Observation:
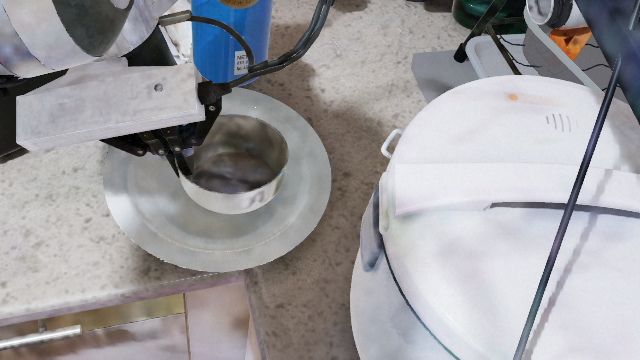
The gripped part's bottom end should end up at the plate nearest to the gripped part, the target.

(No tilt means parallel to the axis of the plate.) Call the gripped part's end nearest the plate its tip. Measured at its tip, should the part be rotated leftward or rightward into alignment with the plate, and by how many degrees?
Leftward, 3.1°

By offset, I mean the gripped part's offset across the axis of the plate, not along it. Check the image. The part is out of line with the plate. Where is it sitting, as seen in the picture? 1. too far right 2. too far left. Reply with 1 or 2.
1

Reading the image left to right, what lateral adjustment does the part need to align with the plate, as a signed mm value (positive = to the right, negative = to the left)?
-13.8 mm

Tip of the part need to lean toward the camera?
No

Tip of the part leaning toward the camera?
Yes

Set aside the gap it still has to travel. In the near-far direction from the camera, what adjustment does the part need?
Move it farther from the camera.
